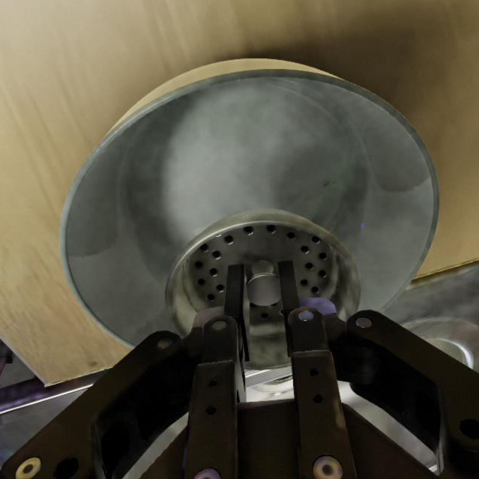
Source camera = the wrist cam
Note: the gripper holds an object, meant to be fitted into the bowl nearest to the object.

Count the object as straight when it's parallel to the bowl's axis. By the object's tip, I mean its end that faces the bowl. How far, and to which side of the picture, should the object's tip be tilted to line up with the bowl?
6° to the left
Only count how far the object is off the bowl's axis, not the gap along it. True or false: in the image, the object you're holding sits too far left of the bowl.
True
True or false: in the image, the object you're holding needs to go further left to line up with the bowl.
False
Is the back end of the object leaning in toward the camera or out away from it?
toward
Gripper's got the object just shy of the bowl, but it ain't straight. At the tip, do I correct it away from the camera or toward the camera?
Toward
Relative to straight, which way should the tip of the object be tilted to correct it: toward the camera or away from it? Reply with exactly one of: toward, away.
toward
